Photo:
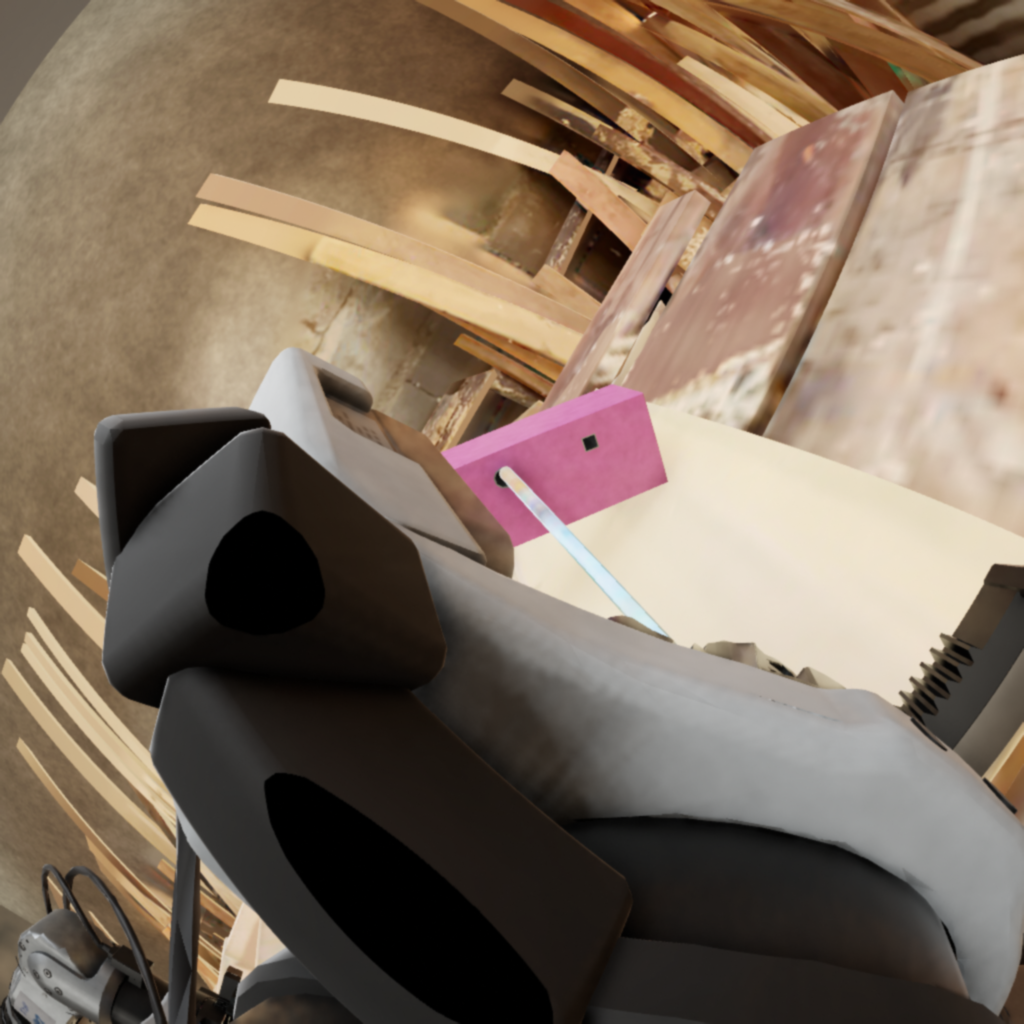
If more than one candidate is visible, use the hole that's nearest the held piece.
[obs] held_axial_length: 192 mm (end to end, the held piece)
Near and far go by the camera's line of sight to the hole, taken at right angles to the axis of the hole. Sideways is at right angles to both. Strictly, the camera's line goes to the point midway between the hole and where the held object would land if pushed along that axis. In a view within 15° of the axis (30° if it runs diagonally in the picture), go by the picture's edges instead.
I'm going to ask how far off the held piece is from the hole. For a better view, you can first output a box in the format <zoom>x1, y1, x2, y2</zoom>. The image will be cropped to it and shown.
<zoom>470, 420, 570, 520</zoom>
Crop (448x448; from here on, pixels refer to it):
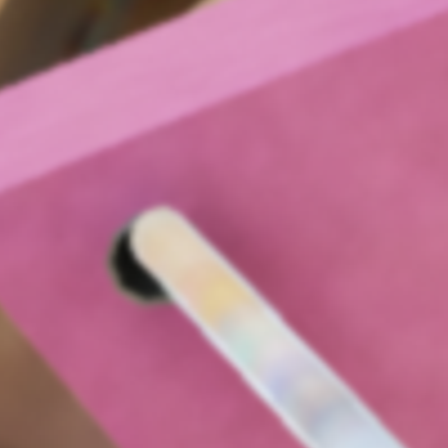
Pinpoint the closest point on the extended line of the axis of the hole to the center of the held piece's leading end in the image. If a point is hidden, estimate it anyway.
(157, 262)
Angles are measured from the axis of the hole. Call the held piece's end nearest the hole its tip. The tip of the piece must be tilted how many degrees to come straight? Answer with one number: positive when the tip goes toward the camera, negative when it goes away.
-11°
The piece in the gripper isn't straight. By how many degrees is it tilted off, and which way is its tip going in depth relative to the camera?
11°, tip toward the camera
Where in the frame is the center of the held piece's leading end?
(153, 230)
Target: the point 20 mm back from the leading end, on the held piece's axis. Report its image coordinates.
(219, 300)
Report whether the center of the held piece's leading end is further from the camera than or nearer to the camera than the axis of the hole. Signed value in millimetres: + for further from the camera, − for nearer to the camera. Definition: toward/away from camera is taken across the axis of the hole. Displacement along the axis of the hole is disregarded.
-3.4
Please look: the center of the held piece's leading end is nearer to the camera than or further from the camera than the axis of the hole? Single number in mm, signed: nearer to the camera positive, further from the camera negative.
3.4
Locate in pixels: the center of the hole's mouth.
(155, 258)
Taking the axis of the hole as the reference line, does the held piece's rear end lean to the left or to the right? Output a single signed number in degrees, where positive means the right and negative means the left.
6
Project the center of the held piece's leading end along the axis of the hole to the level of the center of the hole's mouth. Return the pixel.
(151, 227)
